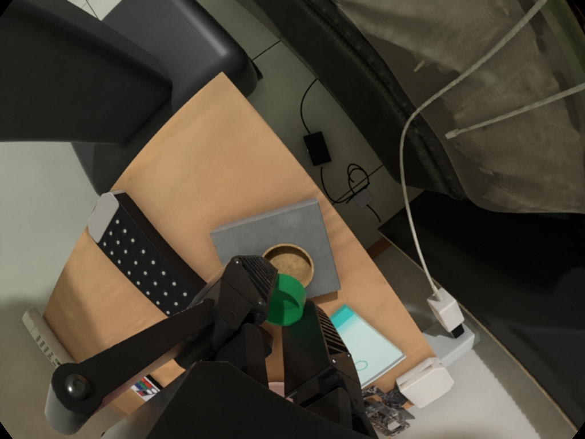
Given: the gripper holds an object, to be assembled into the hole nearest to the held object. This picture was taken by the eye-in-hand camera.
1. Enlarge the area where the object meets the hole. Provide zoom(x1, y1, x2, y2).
zoom(220, 210, 350, 340)
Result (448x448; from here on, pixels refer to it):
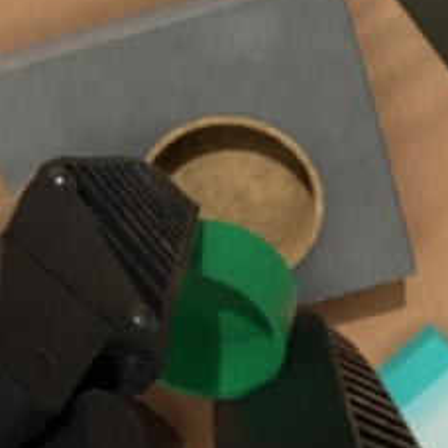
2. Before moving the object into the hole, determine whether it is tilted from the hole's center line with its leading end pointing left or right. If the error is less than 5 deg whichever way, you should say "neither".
Right
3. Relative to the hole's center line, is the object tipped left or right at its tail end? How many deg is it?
8 deg left
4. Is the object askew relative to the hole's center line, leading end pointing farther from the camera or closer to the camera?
Closer
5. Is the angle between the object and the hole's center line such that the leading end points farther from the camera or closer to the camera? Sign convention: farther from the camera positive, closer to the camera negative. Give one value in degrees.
-11
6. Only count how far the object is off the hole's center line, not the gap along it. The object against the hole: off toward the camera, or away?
away
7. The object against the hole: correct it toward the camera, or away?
toward the camera
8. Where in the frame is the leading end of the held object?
[215, 283]
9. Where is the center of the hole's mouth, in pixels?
[227, 206]
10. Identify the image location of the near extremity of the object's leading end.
[221, 215]
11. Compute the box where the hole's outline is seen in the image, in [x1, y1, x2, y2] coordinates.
[140, 123, 315, 282]
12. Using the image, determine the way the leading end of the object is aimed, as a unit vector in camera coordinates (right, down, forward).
[0.19, -0.36, 0.91]
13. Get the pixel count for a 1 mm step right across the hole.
5.4
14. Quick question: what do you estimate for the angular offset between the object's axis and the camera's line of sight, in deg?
41
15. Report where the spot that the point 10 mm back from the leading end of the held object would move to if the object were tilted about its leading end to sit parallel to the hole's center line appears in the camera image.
[211, 310]
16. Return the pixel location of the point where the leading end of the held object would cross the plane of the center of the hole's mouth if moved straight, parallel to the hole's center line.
[218, 264]
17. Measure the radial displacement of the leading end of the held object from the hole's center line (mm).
12.2
